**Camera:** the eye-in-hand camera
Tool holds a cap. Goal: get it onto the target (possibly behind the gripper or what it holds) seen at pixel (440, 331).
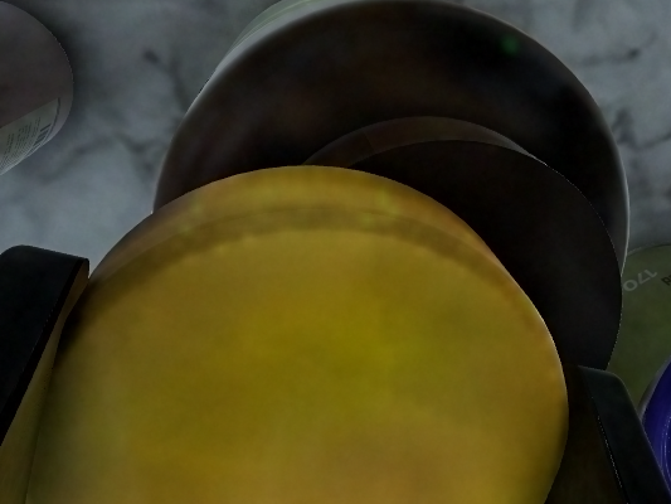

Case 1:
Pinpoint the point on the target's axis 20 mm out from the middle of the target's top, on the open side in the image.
(486, 429)
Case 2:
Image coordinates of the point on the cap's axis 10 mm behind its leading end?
(310, 440)
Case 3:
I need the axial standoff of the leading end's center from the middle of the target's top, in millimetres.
2.8
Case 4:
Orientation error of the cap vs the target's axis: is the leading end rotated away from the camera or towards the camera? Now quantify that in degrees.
1° towards
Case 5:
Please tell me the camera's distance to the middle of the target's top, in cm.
8.7 cm
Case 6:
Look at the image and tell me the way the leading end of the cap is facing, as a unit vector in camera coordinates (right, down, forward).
[-0.18, -0.31, 0.93]
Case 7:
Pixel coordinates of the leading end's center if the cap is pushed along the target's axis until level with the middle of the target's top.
(304, 374)
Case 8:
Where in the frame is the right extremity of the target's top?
(624, 279)
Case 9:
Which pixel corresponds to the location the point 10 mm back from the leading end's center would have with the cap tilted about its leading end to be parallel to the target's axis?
(309, 439)
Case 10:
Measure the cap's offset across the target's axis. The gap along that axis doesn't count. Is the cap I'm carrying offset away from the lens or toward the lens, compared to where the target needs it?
It's offset away from the lens.
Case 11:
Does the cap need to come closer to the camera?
Yes.
